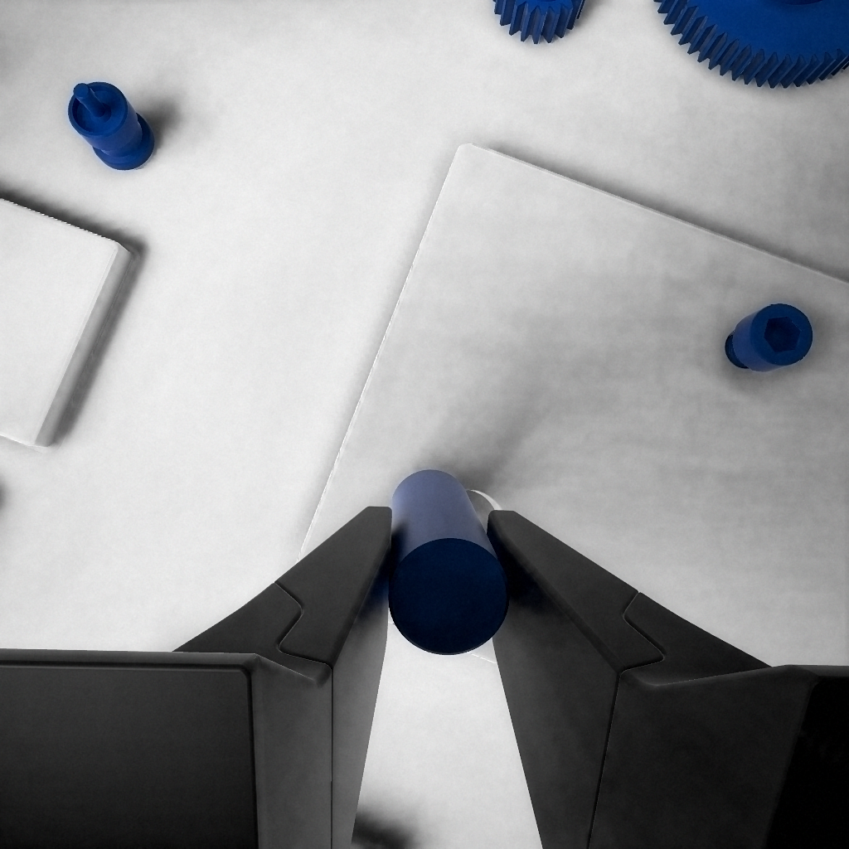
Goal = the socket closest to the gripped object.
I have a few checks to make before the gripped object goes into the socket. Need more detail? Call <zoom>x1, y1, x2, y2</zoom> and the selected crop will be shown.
<zoom>270, 410, 540, 680</zoom>
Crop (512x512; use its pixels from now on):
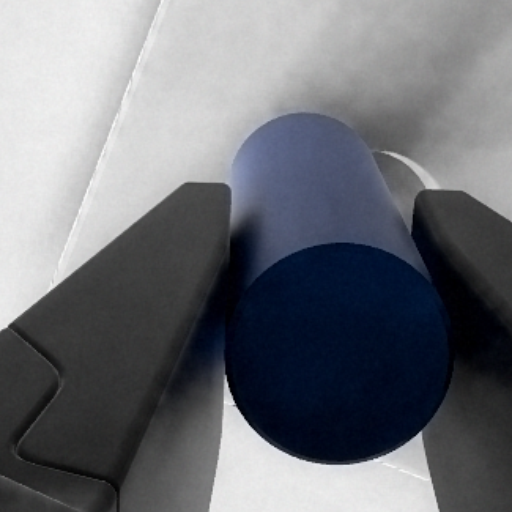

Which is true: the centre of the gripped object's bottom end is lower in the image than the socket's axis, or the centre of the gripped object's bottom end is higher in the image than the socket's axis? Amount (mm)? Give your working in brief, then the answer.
Leading end at [303, 185], socket at [373, 226]
Gap along the axis ≈ 6.4 mm
Pushed straight in, it lands at [302, 183]
Its miss has a component of 42.9 px up in the image
Scale that way ≈ 9.02 px/mm
Offset = 42.9 / 9.02 = 4.8 mm
Answer: higher, 4.8 mm

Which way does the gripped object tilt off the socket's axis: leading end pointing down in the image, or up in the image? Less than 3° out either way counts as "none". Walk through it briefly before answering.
Leading end at [303, 185]
30 mm back along its center line: [322, 272]
If it were straight, that would be at [312, 198]
The difference has a component of 74.8 px down in the image
At about 12.07 px/mm, that's 74.8 / 12.07 = 6.2 mm
Its tail end leans asin(6.2 / 30) = 12° that way, so its leading end points up in the image
Answer: up
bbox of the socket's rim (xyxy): [298, 150, 448, 302]
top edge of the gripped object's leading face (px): [304, 111]
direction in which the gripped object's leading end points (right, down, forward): [-0.04, -0.12, 0.99]
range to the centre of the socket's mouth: 14.5 cm
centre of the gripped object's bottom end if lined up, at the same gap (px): [378, 230]
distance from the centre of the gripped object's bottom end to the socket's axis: 9.3 mm
